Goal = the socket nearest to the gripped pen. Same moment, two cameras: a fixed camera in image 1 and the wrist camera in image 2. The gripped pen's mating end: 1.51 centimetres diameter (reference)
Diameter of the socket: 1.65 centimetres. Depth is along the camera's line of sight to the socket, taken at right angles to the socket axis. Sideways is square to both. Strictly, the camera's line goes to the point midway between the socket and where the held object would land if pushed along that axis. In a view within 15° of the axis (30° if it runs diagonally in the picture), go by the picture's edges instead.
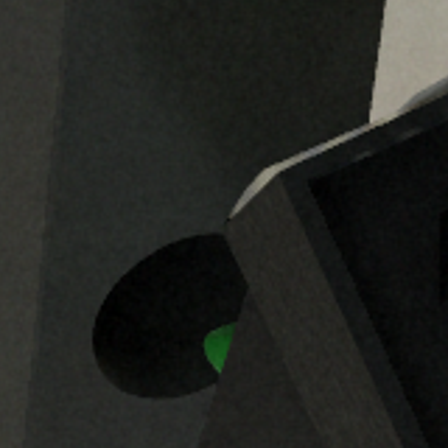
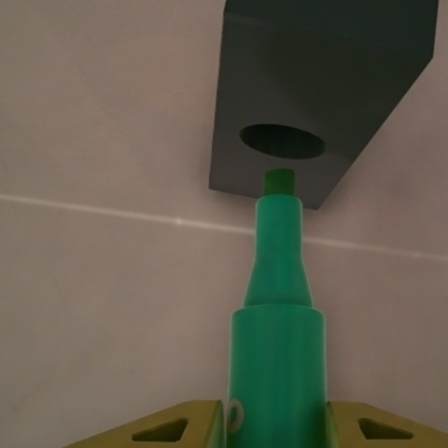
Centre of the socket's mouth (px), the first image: (186, 316)
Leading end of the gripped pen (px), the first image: (223, 330)
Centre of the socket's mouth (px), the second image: (282, 142)
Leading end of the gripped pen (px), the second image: (279, 168)
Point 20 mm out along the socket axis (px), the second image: (264, 246)
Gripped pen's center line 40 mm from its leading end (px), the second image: (277, 406)
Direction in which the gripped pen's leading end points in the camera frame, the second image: [0.01, -0.90, 0.43]
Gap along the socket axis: 6.4 mm
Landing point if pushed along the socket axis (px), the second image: (285, 136)
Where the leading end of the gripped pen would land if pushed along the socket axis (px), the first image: (190, 283)
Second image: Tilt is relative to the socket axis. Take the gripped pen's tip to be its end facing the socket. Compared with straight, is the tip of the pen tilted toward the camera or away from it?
The tip is tilted 7° away from the camera.
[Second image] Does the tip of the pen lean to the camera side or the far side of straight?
It leans to the far side, by 7°.
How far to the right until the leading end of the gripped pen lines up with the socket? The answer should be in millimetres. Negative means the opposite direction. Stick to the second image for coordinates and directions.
-0.3
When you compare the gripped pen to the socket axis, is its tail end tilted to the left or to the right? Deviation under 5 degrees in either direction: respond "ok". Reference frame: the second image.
Right
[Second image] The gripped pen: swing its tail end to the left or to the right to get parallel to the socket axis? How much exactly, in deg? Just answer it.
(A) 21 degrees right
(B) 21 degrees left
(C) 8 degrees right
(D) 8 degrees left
D
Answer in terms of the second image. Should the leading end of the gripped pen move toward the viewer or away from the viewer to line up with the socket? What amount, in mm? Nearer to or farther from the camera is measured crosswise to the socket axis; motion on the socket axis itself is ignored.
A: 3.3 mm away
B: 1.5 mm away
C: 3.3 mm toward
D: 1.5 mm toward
A
